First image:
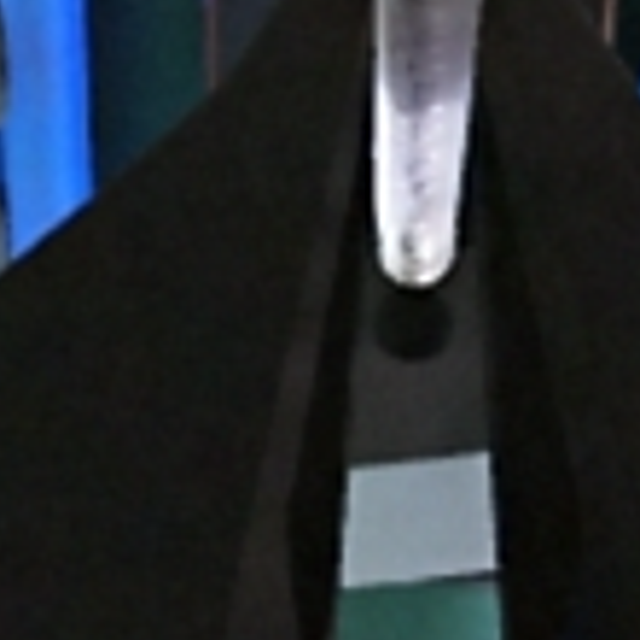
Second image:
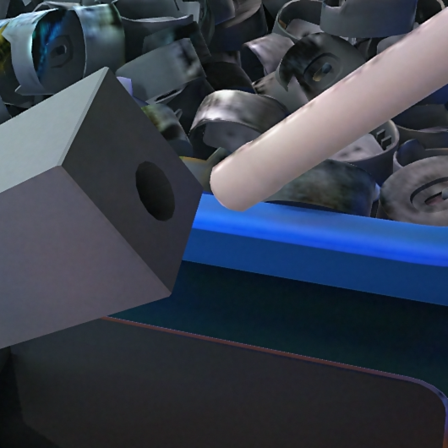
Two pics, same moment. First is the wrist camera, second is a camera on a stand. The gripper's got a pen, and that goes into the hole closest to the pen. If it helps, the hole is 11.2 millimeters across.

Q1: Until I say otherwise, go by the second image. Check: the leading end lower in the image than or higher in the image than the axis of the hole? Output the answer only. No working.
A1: Lower

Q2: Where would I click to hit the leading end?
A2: x=224, y=191

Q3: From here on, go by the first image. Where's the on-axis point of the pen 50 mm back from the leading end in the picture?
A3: x=424, y=99

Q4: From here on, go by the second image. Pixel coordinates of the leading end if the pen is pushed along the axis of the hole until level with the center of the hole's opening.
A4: x=170, y=212

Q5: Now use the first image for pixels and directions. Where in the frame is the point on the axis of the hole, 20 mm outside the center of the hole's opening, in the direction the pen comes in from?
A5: x=415, y=253

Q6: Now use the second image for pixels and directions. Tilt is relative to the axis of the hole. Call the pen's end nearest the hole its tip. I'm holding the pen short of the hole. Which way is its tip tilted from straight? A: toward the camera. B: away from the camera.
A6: B

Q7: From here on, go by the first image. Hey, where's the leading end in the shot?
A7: x=415, y=253

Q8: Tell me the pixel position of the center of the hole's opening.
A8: x=411, y=324

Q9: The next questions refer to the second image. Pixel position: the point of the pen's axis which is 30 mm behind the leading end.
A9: x=379, y=90

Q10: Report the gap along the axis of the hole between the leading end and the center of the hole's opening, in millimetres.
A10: 11.2 mm

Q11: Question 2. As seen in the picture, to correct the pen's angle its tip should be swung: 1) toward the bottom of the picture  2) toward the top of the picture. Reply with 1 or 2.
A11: 2

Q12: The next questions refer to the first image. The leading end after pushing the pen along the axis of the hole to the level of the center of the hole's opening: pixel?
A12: x=412, y=292

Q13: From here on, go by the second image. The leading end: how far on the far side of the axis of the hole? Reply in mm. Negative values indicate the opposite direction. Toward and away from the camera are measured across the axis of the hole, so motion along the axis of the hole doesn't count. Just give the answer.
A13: 1.7

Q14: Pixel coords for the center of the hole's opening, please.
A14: x=155, y=191

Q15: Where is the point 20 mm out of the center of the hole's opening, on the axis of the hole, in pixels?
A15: x=256, y=149

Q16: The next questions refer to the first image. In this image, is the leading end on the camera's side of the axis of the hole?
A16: No

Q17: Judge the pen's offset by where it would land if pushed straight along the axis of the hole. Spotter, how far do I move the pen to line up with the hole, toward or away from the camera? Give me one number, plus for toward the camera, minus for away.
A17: +4.8 mm
